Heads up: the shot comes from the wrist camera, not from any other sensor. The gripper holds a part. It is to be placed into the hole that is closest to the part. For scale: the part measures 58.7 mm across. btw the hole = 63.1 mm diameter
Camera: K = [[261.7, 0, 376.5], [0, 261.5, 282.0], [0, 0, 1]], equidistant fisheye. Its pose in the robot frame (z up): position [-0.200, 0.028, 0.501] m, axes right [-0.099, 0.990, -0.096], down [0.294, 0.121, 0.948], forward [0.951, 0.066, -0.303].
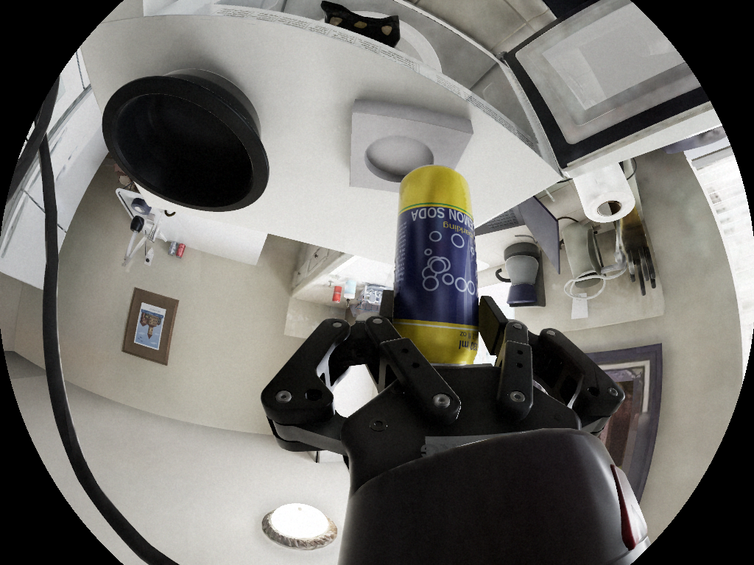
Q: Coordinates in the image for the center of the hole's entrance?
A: [398, 160]
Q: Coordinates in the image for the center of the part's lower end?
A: [434, 184]
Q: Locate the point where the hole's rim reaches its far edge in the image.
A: [400, 182]
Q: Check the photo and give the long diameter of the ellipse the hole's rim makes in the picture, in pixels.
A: 70
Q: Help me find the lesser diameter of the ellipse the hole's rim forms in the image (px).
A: 47
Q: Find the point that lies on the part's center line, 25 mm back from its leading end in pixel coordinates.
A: [435, 208]
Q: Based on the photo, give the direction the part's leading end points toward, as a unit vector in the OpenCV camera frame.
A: [0.09, -0.94, 0.33]
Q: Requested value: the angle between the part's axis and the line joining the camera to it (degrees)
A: 49
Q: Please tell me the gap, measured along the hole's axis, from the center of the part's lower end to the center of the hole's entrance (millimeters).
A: 27.1
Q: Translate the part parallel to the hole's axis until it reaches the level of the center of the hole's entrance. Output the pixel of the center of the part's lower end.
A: [433, 162]
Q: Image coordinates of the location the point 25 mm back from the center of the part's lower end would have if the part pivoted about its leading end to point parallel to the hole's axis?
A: [434, 208]
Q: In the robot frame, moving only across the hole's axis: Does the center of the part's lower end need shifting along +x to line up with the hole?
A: Yes
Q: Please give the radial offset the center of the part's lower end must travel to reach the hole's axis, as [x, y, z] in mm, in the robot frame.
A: [6.3, -30.5, 0.0]
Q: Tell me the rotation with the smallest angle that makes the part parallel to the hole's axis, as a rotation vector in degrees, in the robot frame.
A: [0, 1, 0]
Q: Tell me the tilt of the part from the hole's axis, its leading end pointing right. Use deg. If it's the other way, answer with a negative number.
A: -1
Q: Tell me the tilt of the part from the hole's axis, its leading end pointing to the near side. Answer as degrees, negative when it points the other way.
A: -1
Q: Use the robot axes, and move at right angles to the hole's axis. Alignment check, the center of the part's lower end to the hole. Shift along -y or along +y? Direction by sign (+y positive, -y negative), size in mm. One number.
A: -30.5
